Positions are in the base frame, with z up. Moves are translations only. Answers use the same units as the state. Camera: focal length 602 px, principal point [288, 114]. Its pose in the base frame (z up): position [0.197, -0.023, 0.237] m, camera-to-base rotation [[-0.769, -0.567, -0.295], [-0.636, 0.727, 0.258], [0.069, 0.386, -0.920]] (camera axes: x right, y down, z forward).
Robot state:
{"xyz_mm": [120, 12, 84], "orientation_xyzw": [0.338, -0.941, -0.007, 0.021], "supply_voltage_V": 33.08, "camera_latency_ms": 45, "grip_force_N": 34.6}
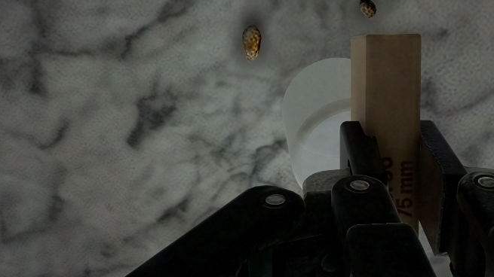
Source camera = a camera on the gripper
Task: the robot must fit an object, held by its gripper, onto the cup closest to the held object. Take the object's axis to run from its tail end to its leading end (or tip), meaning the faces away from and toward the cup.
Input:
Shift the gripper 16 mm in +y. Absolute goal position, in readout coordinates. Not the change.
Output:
[120, 28, 84]
